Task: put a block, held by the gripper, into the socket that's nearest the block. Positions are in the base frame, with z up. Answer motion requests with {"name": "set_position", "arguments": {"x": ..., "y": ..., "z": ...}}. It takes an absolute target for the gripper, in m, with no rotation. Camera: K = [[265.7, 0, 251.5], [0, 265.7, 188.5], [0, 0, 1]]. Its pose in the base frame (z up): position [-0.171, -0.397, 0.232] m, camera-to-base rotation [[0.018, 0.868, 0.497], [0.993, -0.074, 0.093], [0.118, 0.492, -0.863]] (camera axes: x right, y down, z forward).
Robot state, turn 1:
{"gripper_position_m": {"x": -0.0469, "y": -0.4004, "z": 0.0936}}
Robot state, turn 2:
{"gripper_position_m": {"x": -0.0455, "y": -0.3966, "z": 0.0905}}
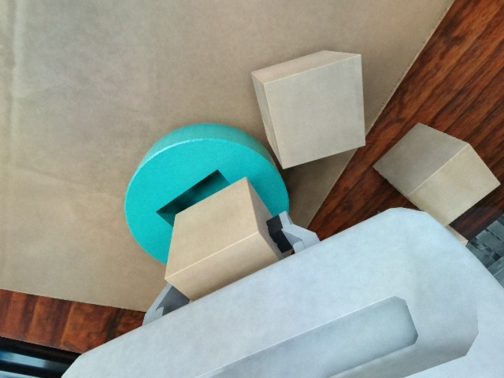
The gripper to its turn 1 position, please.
{"name": "set_position", "arguments": {"x": -0.0469, "y": -0.4004, "z": 0.0936}}
